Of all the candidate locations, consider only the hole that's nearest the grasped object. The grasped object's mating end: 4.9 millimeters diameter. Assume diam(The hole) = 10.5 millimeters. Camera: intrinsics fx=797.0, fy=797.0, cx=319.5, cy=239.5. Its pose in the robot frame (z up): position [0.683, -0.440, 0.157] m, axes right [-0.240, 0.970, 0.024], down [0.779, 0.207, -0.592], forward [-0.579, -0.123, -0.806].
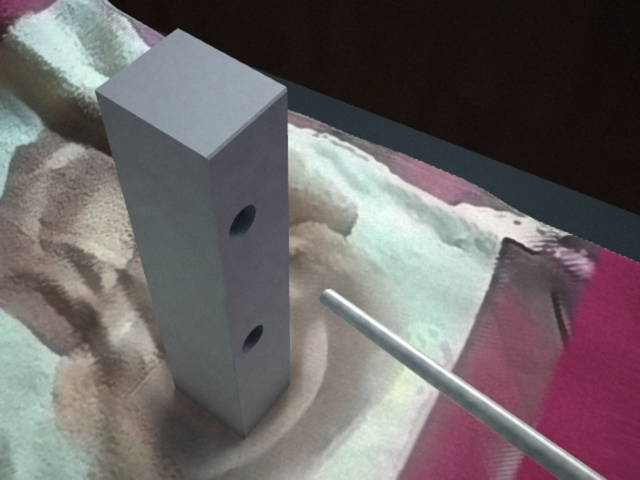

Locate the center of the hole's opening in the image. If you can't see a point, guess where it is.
(242, 222)
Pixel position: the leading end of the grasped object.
(323, 294)
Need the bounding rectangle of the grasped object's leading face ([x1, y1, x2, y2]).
[317, 286, 328, 302]
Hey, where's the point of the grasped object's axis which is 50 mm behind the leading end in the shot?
(489, 412)
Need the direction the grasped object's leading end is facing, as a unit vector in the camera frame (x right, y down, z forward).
[-0.79, -0.55, 0.28]
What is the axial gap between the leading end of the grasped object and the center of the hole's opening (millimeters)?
26 mm
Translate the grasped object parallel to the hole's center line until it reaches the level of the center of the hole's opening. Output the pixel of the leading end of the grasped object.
(244, 243)
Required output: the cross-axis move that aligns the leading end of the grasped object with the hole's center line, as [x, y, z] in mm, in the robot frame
[0.0, 0.0, 9.2]
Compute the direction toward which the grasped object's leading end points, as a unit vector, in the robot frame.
[-0.40, -0.91, 0.08]
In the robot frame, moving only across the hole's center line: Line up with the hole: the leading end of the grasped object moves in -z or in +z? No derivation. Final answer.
+z
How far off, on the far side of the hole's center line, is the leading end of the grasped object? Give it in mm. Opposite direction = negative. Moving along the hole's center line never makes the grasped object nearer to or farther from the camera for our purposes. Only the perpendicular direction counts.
+8
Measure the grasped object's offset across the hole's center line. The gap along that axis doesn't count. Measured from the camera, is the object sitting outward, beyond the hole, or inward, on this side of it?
Outward
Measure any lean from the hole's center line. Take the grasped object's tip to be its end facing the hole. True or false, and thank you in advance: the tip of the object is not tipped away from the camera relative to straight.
True
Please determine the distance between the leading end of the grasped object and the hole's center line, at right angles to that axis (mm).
9 mm
